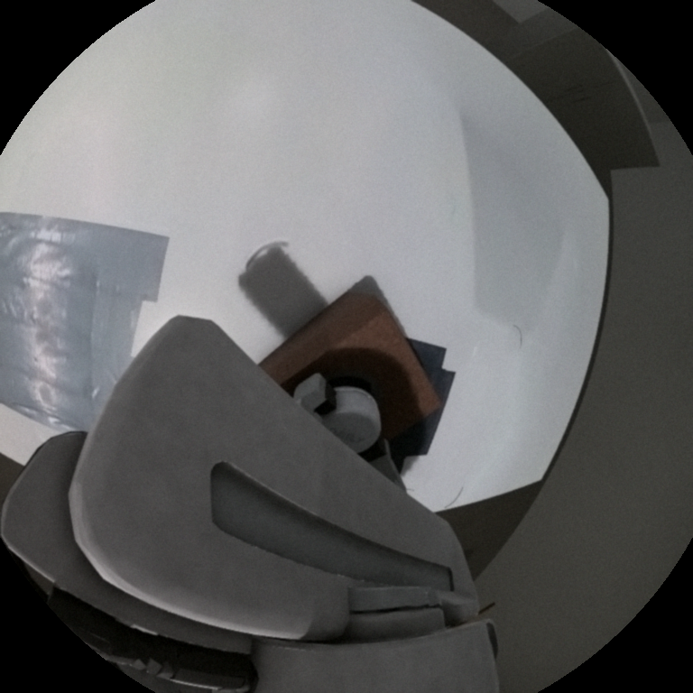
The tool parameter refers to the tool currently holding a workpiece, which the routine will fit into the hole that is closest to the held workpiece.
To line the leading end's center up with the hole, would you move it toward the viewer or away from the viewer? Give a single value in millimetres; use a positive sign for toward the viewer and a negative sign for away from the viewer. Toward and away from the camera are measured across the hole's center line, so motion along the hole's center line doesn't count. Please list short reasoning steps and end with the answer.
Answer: Leading end at [344, 413], hole at [342, 405]
Gap along the axis ≈ 9.3 mm
Pushed straight in, it lands at [340, 403]
Its miss has a component of 2.6 px toward the viewer
Scale that way ≈ 1.13 px/mm
Offset = 2.6 / 1.13 = 2.3 mm
Final answer: -2.3
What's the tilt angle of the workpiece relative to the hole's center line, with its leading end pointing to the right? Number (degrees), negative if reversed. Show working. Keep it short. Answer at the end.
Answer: Leading end at [344, 413]
10 mm back along its center line: [345, 424]
If it were straight, that would be at [348, 424]
The difference has a component of 2.5 px to the left
At about 1.73 px/mm, that's 2.5 / 1.73 = 1.4 mm
Its rear end leans asin(1.4 / 10) = 8° that way, so its leading end points to the right
Final answer: 8
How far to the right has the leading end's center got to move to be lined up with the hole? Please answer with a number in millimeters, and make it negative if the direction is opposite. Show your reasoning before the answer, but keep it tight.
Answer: Leading end at [344, 413], hole at [342, 405]
Gap along the axis ≈ 9.3 mm
Pushed straight in, it lands at [340, 403]
Its miss has a component of 0.3 px to the left
Scale that way ≈ 1.58 px/mm
Offset = 0.3 / 1.58 = 0.2 mm
Final answer: 0.2
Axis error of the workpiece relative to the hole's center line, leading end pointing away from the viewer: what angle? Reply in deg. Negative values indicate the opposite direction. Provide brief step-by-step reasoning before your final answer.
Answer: Leading end at [344, 413]
10 mm back along its center line: [345, 424]
If it were straight, that would be at [348, 424]
The difference has a component of 1.2 px toward the viewer
At about 1.14 px/mm, that's 1.2 / 1.14 = 1.1 mm
Its rear end leans asin(1.1 / 10) = 6° that way, so its leading end points away from the viewer
Final answer: 6
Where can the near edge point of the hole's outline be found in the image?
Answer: [332, 378]
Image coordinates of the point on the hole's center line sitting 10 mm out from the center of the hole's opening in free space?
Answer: [345, 416]
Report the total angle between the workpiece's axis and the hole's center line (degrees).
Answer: 10°
